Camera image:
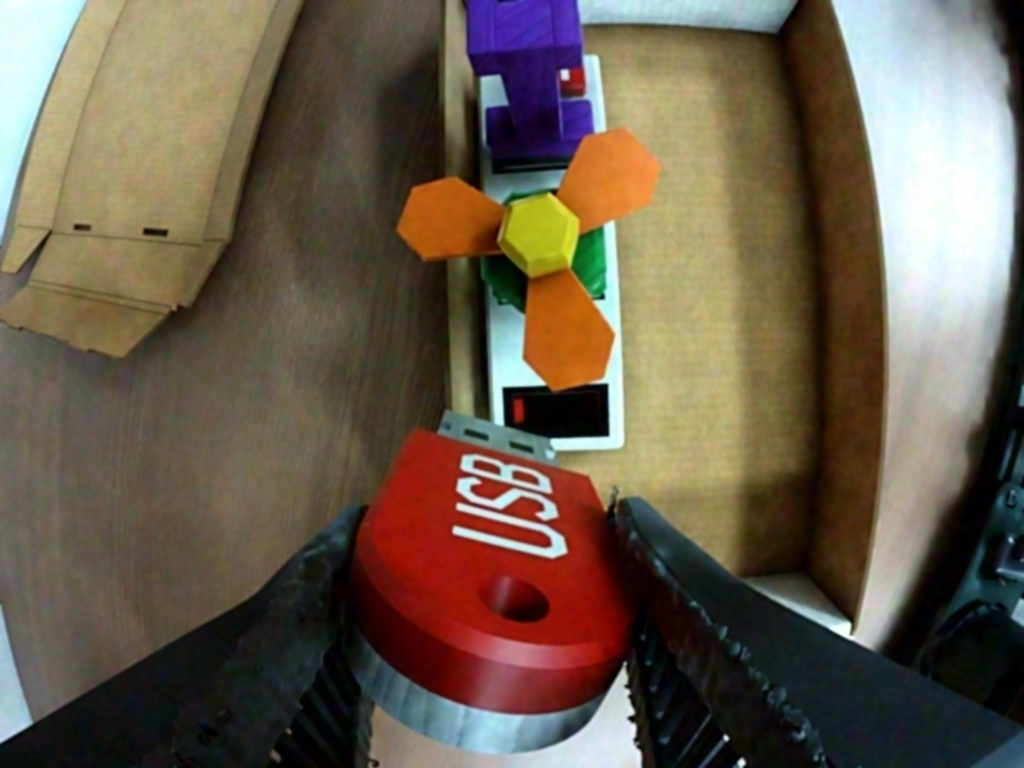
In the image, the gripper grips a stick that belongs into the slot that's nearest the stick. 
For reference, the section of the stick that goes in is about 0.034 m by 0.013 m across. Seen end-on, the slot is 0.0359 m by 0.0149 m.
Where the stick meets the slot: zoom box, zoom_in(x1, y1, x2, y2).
zoom_in(250, 110, 830, 690)
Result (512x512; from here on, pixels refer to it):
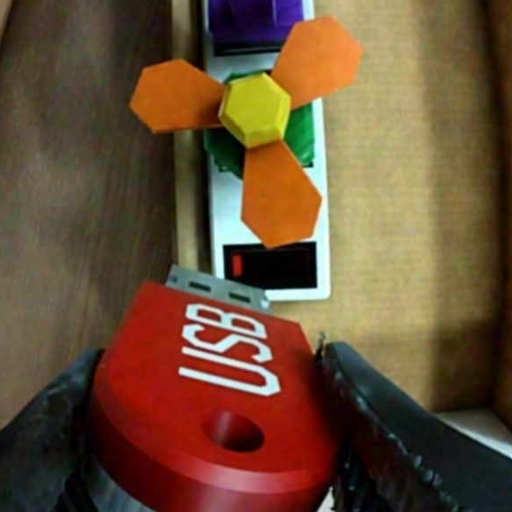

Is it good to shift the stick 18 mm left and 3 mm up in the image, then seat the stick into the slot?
Not yet. That move goes the wrong way. Tilt the stick's rear end 8.4 degrees left and 7.5 degrees up in the image, pivoting on its leading end. Twist it 19.8 degrees counterclockwise, as seen from its rear end. Shift the stick 18 mm right and 3 mm up in the image. Then push it straight in.

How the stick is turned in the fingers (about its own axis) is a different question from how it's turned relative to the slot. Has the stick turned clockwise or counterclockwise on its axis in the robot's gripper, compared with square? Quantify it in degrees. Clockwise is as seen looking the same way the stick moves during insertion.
Clockwise, 18.2 degrees

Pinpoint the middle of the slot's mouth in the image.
[270, 266]

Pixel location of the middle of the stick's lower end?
[214, 292]

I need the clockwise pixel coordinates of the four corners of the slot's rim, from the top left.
[226, 248], [312, 245], [313, 284], [228, 287]

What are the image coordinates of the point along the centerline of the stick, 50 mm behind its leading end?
[213, 355]

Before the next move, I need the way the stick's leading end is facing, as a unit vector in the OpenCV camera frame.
[-0.03, -0.21, 0.98]

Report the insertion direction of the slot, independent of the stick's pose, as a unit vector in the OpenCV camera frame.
[0.12, -0.08, 0.99]

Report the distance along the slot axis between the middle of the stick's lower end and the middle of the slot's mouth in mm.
Can't tell exactly from nearly end-on: about 37 to 59 mm. A look from the side would settle it.

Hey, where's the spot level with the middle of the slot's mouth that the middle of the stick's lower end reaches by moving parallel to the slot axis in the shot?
[230, 273]

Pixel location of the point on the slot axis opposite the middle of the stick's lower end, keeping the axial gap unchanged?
[266, 284]
